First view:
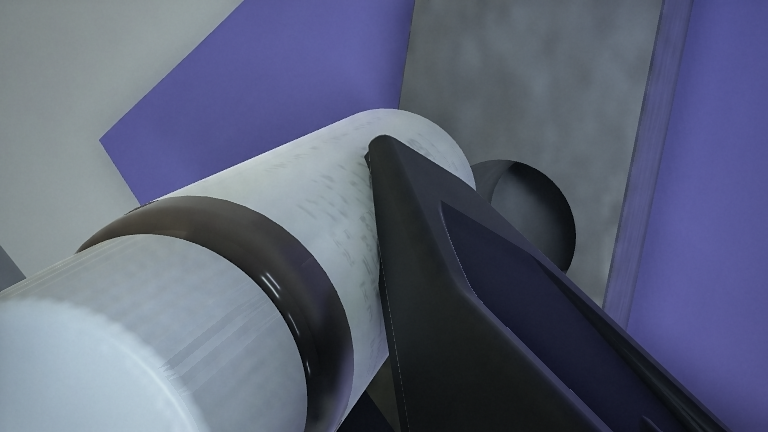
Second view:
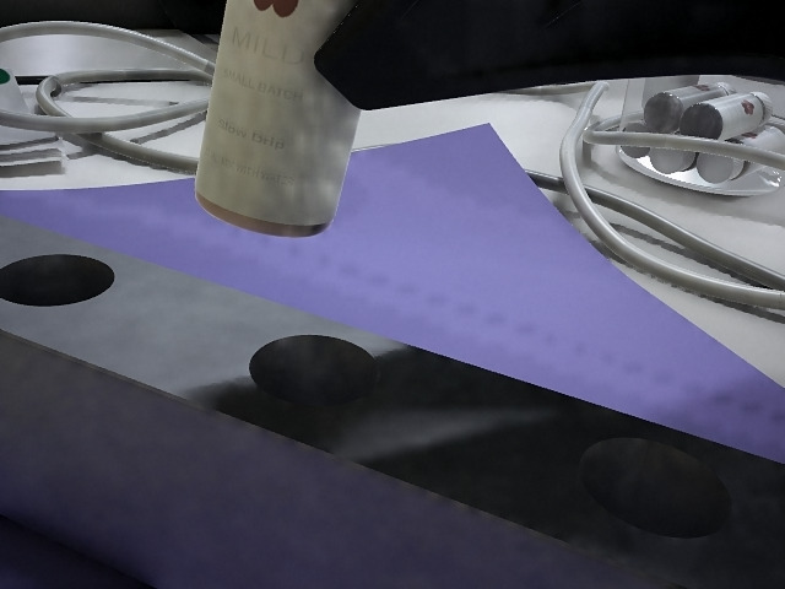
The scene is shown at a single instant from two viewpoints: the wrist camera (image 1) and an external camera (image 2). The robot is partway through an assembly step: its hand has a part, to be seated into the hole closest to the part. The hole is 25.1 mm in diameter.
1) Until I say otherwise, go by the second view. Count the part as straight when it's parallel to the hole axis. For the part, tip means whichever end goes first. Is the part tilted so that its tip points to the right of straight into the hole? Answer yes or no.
no
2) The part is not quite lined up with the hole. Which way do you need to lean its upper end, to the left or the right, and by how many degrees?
To the left, 9°
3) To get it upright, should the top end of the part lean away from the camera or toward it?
toward
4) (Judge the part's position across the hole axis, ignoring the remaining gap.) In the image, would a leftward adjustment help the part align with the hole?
No
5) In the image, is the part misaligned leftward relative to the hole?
Yes
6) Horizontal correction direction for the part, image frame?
right
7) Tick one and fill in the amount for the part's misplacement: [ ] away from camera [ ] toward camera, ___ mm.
Toward camera, 3.1 mm
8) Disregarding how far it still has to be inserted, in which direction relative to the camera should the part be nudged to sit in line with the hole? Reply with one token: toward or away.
away
